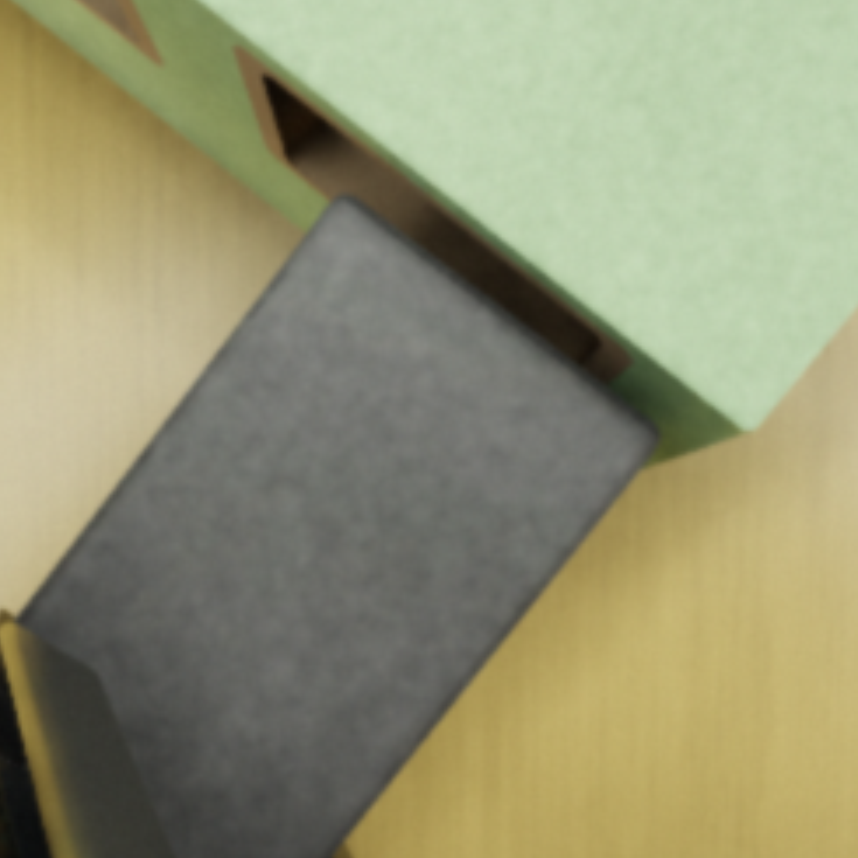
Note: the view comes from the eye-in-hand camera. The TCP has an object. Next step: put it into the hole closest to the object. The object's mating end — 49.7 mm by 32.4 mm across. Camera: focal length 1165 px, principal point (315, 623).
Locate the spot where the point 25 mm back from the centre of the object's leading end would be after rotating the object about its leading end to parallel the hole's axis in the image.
(376, 480)
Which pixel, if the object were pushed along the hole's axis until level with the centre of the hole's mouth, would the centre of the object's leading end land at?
(507, 316)
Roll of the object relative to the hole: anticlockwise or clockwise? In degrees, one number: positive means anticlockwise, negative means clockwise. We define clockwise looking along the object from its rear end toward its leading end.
0.0
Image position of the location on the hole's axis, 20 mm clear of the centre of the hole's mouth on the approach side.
(330, 367)
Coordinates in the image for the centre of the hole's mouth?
(428, 242)
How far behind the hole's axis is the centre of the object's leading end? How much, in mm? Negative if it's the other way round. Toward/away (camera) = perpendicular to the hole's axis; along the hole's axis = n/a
4
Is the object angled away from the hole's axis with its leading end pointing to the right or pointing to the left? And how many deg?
1.0° left
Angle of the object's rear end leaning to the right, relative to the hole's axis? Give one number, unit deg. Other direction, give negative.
1.0
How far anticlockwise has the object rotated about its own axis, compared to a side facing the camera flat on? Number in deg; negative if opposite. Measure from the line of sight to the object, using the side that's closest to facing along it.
3.0
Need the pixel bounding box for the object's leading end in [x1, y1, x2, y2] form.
[343, 180, 672, 455]
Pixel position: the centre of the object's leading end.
(495, 331)
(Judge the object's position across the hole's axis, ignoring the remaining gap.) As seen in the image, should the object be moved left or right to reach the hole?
Left
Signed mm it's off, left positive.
-14 mm
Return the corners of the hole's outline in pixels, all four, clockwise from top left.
(258, 66), (606, 341), (565, 383), (287, 163)
